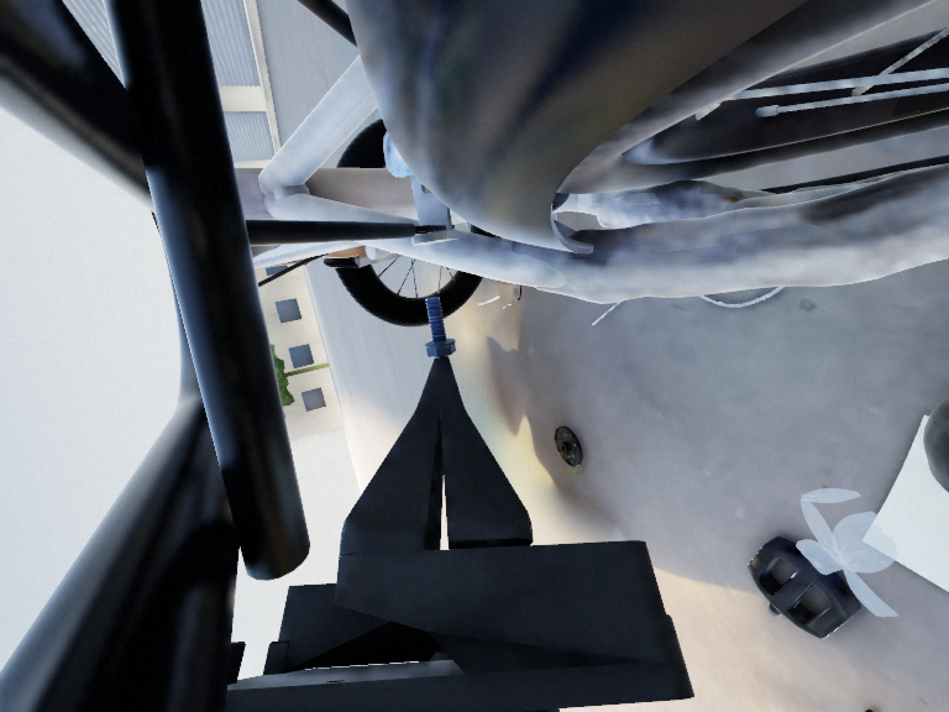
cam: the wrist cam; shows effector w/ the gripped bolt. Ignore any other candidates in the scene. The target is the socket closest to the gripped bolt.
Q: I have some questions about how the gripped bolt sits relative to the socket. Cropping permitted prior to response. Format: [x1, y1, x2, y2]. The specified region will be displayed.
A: [320, 210, 490, 380]
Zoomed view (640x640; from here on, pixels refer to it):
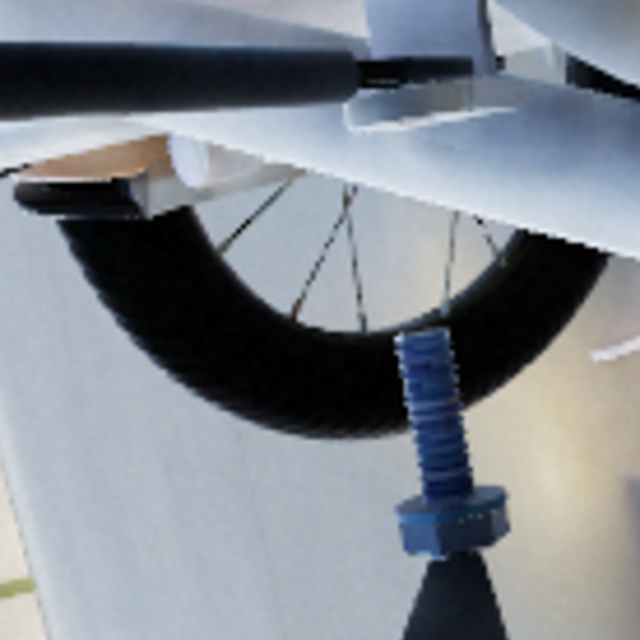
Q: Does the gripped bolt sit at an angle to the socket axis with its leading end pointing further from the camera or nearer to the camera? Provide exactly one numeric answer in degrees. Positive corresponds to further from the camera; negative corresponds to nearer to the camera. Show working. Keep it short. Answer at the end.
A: If it were straight, the gripped bolt would be seen about 95° from end-on
It's seen about 95° from end-on
Its rear end leans 95 - 95 = 0°
Answer: 0
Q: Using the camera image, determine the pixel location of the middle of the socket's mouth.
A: (409, 121)
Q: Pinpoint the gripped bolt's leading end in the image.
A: (421, 333)
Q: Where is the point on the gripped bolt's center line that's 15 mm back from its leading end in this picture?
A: (447, 479)
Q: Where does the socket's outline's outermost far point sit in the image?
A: (409, 123)
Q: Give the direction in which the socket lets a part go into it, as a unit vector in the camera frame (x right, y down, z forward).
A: [-0.14, -0.96, -0.24]
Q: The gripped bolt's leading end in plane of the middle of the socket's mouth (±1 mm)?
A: No
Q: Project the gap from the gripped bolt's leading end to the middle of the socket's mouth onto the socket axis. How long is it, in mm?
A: 20.3 mm
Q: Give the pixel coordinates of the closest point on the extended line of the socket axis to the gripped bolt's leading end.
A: (444, 328)
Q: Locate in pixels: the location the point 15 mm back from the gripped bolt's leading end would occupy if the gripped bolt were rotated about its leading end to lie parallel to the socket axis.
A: (446, 479)
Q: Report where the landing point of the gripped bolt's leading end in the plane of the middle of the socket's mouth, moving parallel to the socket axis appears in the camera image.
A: (386, 123)
